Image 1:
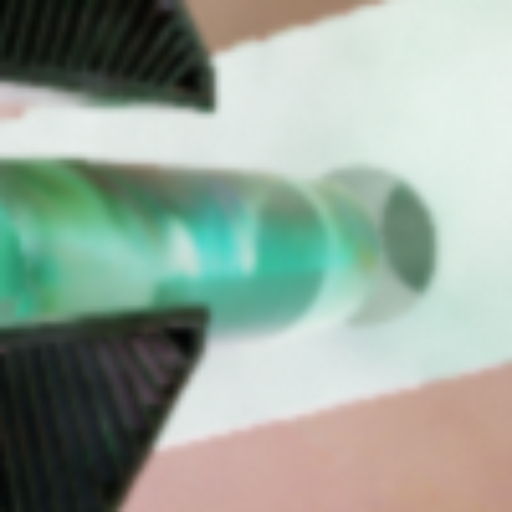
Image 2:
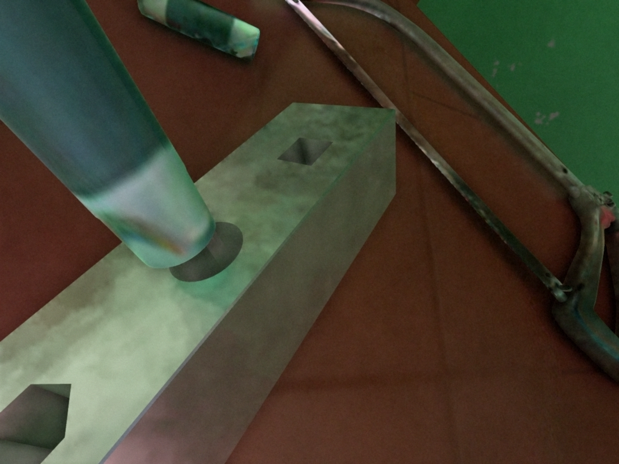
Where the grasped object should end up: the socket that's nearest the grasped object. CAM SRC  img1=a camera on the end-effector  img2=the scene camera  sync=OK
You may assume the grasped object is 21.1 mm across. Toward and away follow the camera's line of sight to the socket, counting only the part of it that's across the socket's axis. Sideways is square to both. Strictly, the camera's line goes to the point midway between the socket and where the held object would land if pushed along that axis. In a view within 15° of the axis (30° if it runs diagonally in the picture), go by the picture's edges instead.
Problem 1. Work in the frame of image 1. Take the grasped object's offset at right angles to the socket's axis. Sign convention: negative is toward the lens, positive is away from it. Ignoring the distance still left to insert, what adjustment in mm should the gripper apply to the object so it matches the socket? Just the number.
-3.8

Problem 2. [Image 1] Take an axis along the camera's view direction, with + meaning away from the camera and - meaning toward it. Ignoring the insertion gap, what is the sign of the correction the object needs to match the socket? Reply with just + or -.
-

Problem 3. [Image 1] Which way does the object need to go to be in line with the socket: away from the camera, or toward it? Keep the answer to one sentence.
It needs to go toward the camera.

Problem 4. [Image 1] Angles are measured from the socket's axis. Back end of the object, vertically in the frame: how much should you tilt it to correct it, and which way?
3°, down

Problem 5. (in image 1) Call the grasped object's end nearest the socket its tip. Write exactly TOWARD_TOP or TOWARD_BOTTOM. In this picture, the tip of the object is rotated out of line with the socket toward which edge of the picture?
TOWARD_BOTTOM
